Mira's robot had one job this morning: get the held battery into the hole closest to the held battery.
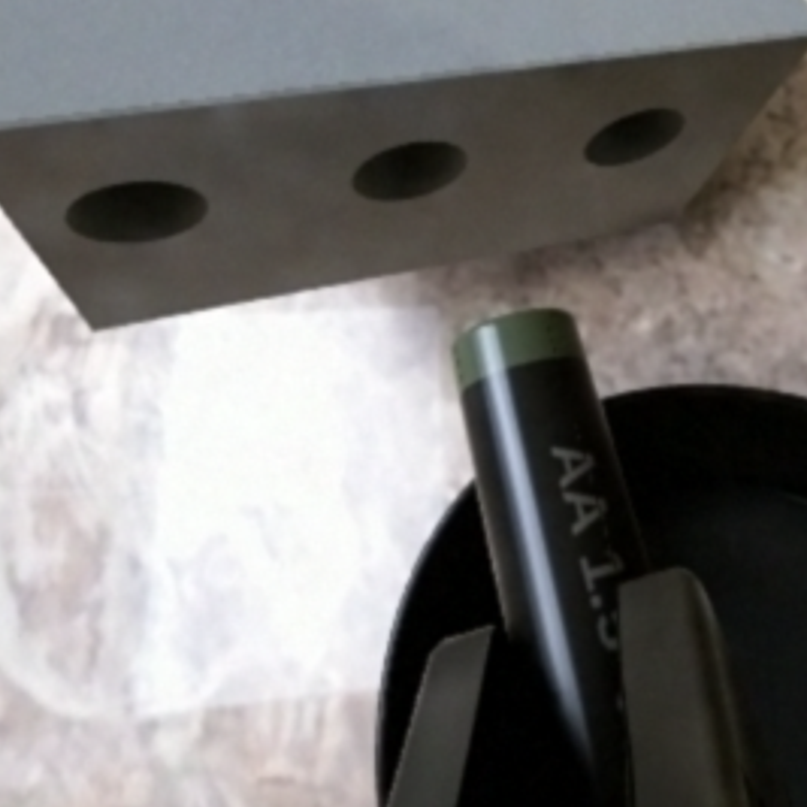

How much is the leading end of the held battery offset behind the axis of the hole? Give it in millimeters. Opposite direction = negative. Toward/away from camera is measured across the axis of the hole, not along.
-7
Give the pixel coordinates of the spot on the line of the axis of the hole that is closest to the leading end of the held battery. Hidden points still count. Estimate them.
(455, 356)
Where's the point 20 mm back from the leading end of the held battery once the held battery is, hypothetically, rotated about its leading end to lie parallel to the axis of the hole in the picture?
(564, 517)
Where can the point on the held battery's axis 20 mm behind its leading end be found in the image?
(559, 518)
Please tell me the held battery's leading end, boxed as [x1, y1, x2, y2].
[446, 295, 570, 347]
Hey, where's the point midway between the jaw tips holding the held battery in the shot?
(608, 702)
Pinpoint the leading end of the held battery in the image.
(509, 322)
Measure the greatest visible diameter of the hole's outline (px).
118
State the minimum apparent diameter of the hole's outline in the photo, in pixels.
55
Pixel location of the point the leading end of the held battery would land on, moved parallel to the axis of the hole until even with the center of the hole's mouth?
(455, 133)
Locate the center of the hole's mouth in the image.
(410, 172)
